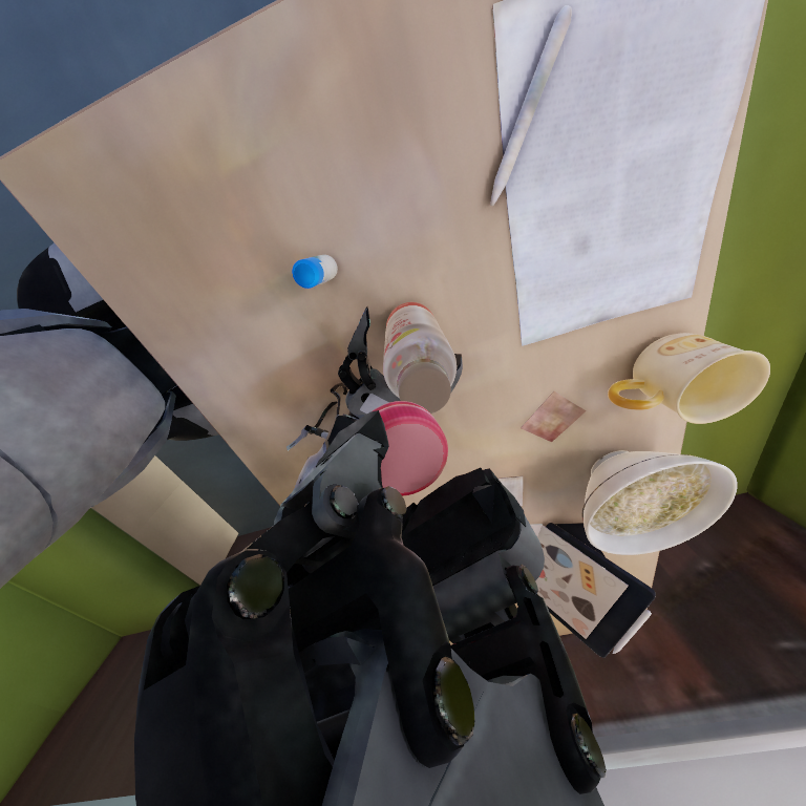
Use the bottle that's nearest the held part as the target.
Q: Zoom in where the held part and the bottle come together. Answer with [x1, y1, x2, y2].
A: [310, 290, 520, 500]
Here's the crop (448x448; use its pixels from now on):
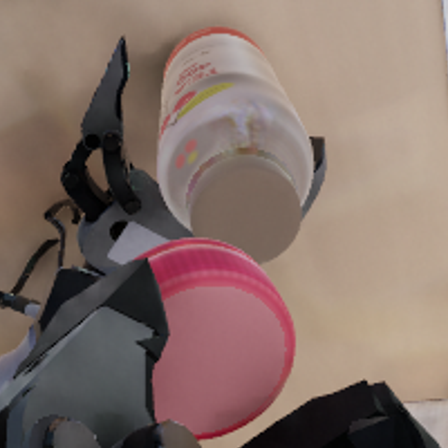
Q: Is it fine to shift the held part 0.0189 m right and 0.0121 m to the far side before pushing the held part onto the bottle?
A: Not yet. Swing the held part's back end 12 deg left and 9 deg to the far side, pivoting on its leading end. Then make that move, and guide it straight on.
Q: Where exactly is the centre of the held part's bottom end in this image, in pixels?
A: [188, 323]
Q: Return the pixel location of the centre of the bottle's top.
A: [246, 220]
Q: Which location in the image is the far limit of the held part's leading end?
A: [202, 397]
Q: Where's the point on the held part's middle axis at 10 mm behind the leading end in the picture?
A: [198, 344]
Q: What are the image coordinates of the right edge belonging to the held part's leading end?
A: [274, 303]
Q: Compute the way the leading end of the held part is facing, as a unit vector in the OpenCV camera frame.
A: [-0.22, -0.33, 0.92]
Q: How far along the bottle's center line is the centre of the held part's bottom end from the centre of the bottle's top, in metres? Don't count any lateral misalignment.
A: 0.0670 m
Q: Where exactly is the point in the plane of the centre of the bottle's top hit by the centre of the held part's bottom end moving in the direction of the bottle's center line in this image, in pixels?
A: [185, 195]
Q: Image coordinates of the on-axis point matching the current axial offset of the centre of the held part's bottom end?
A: [274, 353]
